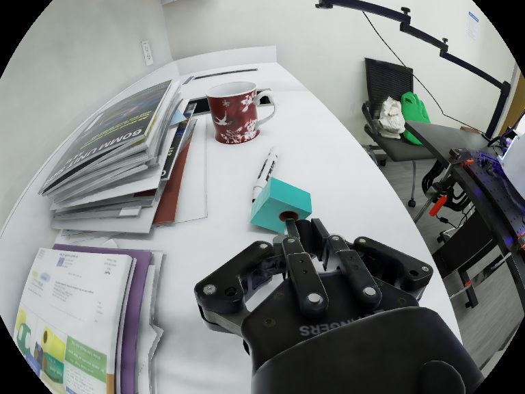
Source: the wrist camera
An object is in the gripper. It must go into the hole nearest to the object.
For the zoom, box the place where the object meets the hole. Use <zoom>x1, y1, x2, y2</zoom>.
<zoom>240, 170, 340, 270</zoom>
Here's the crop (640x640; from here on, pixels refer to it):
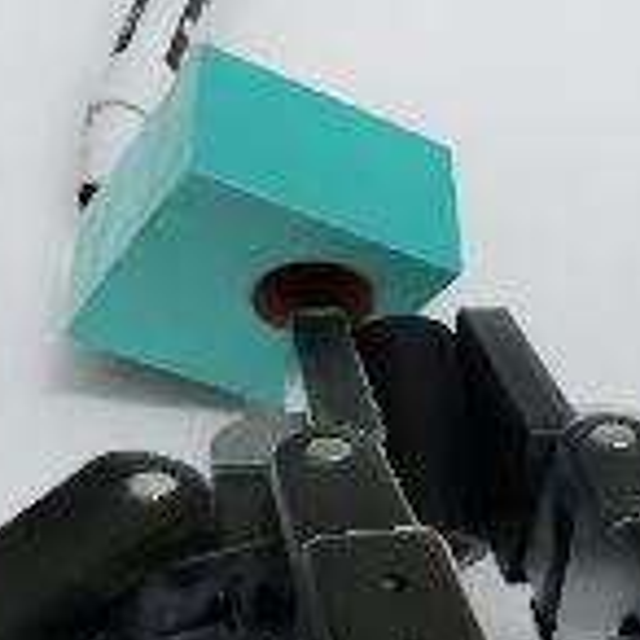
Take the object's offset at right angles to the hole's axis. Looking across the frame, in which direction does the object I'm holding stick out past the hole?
To the right.
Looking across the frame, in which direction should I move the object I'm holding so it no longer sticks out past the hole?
To the left.
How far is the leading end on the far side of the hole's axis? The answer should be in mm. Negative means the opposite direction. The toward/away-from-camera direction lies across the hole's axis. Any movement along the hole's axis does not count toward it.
-5
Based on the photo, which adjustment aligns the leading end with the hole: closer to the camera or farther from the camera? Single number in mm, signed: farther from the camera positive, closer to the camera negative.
5
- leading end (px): (397, 343)
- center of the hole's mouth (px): (313, 299)
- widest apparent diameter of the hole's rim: 125 px
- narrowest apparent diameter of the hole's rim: 74 px
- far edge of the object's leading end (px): (395, 372)
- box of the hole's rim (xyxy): [251, 261, 376, 335]
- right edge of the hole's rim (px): (376, 298)
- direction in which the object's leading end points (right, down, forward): [-0.01, -0.78, 0.62]
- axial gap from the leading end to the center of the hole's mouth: 12 mm
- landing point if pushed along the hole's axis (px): (394, 278)
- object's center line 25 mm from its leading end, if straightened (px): (401, 501)
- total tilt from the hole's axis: 7°
